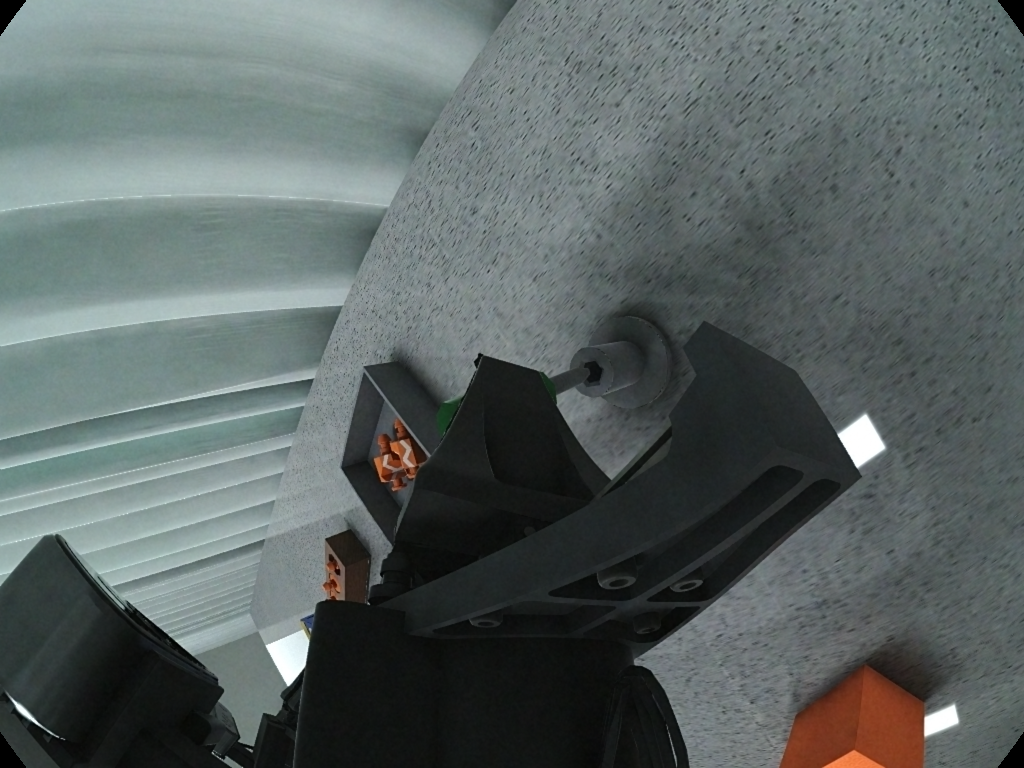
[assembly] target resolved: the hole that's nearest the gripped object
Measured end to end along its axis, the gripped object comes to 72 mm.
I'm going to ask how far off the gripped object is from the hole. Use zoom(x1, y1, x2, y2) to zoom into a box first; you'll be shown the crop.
zoom(530, 310, 630, 410)
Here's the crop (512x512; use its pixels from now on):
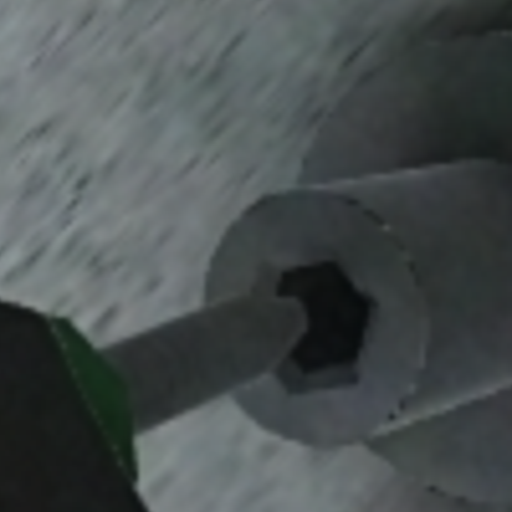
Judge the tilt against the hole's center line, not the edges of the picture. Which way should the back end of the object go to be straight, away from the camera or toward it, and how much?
Toward the camera, 4 degrees.
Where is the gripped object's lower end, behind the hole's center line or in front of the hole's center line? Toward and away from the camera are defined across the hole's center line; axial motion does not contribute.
In front
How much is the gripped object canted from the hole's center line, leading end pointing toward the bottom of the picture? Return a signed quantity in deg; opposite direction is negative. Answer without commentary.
-5
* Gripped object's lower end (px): (294, 316)
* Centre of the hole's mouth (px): (310, 319)
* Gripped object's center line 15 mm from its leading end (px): (186, 362)
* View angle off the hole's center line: 31°
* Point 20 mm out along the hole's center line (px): (178, 354)
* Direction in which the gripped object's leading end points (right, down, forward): [0.68, -0.26, 0.69]
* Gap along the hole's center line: 5.5 mm
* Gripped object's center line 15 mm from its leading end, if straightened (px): (192, 342)
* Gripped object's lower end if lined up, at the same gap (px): (276, 328)
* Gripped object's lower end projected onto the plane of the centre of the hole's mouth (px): (327, 307)
